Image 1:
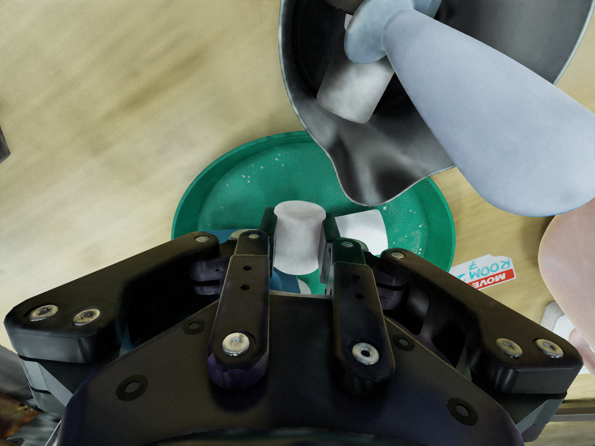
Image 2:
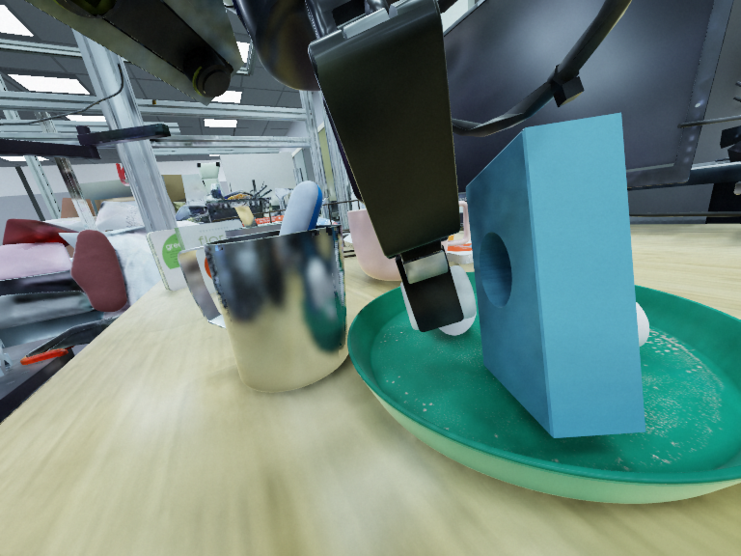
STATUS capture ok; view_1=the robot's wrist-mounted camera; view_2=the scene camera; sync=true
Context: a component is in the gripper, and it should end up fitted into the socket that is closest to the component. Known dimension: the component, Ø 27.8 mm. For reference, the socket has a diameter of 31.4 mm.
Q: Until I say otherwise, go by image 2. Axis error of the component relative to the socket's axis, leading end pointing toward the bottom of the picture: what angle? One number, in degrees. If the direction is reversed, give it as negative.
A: -9

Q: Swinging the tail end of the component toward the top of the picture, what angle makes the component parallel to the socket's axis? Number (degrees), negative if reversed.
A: 9

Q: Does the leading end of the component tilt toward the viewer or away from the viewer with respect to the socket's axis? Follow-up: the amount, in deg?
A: toward, 3°

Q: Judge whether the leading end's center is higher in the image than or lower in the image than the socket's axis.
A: lower

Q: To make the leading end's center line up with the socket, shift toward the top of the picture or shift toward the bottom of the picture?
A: up

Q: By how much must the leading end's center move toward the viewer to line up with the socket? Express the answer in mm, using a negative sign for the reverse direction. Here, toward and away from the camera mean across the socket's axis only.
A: 25.9

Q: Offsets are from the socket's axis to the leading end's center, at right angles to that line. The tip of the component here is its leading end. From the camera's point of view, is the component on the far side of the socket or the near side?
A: The far side
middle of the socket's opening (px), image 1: (251, 285)
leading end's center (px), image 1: (295, 262)
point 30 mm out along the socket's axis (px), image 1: (250, 239)
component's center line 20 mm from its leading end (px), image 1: (298, 230)
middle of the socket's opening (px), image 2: (493, 270)
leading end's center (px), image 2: (467, 290)
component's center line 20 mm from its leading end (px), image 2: (429, 300)
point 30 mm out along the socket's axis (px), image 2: (421, 278)
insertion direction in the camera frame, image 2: [0.99, -0.12, -0.08]
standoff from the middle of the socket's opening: 4.3 mm
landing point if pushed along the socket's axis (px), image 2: (475, 289)
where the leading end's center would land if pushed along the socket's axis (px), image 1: (294, 267)
